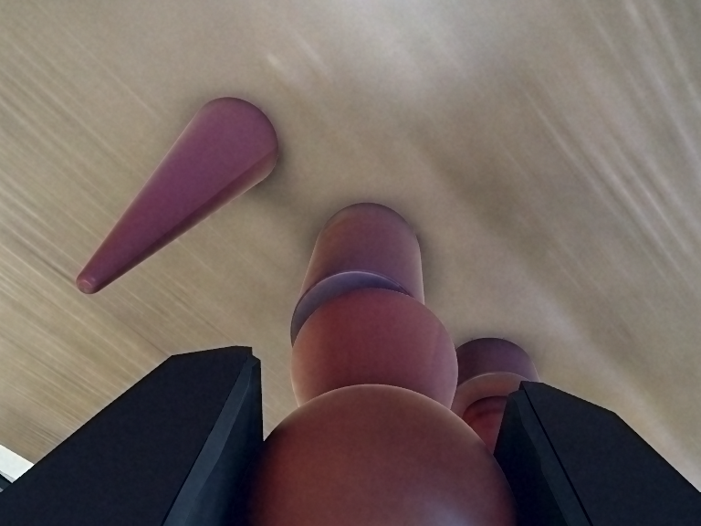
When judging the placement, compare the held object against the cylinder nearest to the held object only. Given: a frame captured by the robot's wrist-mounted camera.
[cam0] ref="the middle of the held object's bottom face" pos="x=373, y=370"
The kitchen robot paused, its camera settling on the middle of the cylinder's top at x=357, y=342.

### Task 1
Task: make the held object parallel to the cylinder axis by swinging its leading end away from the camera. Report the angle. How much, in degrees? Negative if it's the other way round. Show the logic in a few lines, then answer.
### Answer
If it were straight, the held object would be seen about 43° from end-on
It's seen about 18° from end-on
Its rear end leans 43 - 18 = 25° towards the camera, so its leading end points away from the camera
Answer: -25

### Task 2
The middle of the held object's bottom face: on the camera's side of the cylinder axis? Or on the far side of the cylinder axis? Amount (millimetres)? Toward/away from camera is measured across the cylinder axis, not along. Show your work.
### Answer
Leading end at x=373, y=370, cylinder at x=357, y=342
Gap along the axis ≈ 9.7 mm
Pushed straight on, it lands at x=374, y=342
Its miss has a component of 1.3 px towards the camera
Scale that way ≈ 3.09 px/mm
Offset = 1.3 / 3.09 = 0.4 mm
Answer: Camera's side, 0.4 mm

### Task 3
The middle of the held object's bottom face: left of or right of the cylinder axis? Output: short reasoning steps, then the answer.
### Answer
Leading end at x=373, y=370, cylinder at x=357, y=342
Gap along the axis ≈ 9.7 mm
Pushed straight on, it lands at x=374, y=342
Its miss has a component of 17.0 px right
Scale that way ≈ 4.0 px/mm
Offset = 17.0 / 4.0 = 4.2 mm
Answer: Right

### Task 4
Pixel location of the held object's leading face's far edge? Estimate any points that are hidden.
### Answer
x=365, y=449

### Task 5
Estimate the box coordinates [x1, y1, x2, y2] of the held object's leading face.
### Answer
[290, 287, 457, 450]

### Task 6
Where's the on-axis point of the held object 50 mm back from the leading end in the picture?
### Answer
x=366, y=498

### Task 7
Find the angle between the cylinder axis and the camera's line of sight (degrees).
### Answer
40 degrees

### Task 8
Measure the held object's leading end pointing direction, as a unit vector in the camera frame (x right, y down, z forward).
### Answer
[0.07, -0.09, 0.99]

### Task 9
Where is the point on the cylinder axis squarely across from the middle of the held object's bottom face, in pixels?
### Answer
x=354, y=369
